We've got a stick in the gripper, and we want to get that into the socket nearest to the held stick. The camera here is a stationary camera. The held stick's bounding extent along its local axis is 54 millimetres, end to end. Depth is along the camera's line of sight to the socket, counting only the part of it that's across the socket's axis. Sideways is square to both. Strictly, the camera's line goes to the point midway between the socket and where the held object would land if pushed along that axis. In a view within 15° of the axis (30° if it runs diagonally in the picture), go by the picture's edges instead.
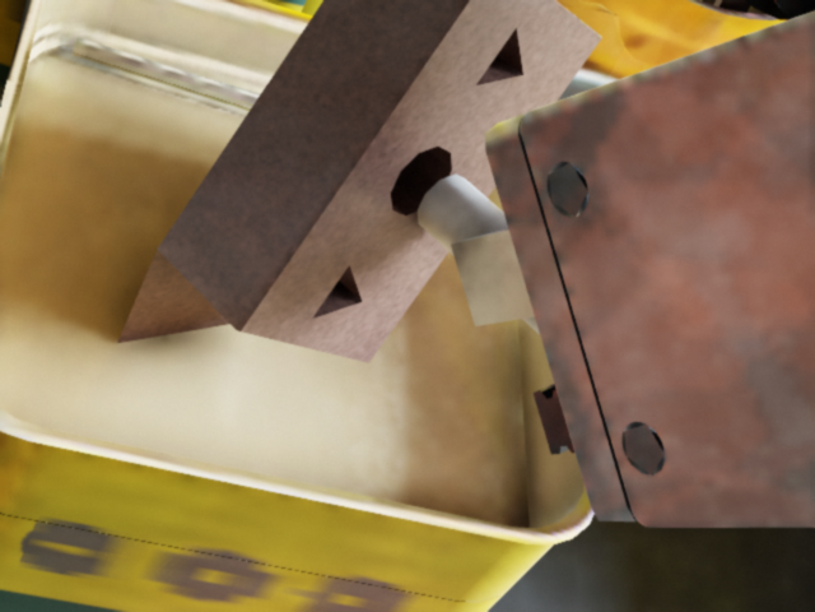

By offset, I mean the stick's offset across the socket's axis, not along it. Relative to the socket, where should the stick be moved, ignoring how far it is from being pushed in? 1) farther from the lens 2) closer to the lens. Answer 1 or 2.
2
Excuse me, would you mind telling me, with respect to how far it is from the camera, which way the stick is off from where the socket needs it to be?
Too far from the camera
